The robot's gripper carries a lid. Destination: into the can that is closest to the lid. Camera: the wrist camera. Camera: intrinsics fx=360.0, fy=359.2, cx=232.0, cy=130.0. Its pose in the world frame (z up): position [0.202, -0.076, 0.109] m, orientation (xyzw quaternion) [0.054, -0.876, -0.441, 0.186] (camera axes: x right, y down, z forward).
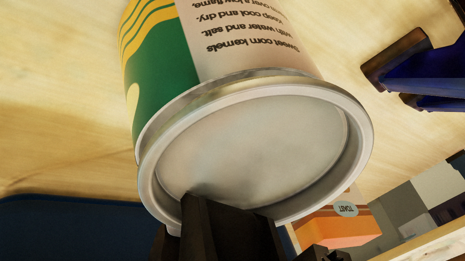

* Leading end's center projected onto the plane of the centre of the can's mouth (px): x=244, y=131
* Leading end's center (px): x=252, y=153
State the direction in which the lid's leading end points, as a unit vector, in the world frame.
[-0.12, 0.12, -0.99]
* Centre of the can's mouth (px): x=238, y=141
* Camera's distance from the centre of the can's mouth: 11.5 cm
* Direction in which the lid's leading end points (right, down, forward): [-0.20, -0.72, 0.67]
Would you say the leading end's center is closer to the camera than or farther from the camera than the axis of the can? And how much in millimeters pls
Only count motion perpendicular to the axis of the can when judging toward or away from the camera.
Closer, 4.1 mm
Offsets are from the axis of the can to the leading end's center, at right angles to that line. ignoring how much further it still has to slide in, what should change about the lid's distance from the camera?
make it farther
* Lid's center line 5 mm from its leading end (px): x=256, y=166
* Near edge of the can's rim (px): x=215, y=80
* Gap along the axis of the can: 8.0 mm
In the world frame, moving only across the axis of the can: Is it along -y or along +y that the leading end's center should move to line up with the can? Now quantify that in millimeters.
+y, 4.9 mm
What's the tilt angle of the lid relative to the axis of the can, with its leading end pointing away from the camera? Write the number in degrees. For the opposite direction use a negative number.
+9
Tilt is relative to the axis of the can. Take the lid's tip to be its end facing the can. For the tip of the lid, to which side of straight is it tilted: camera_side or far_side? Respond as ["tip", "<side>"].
["tip", "far_side"]
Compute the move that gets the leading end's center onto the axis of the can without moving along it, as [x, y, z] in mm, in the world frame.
[0.6, 4.9, 0.0]
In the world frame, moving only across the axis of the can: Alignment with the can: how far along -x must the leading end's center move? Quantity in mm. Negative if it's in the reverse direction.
-0.6
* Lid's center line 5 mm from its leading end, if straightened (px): x=257, y=167
